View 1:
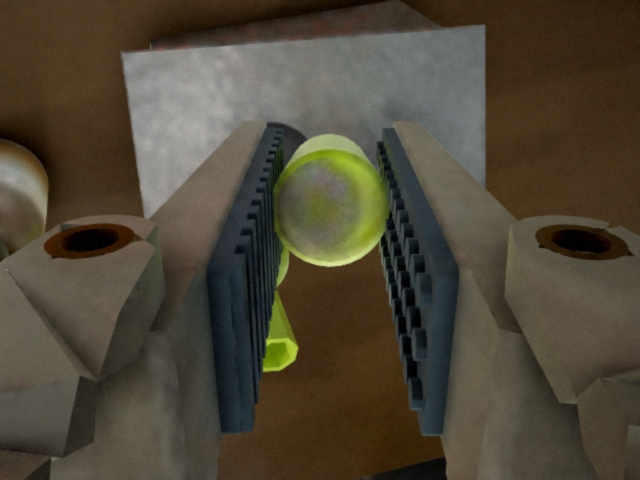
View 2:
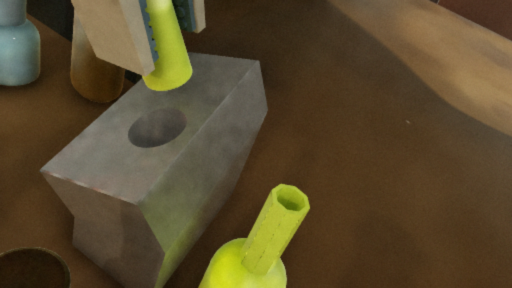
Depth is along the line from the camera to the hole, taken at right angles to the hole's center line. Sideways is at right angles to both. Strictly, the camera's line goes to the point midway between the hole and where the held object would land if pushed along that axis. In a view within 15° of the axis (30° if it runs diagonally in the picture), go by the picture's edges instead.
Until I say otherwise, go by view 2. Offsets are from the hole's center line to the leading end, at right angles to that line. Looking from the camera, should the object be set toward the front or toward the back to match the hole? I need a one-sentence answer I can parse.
It should be set toward the front.
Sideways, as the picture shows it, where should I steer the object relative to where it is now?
Further left
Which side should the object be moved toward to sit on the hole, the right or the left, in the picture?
left
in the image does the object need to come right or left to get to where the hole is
left
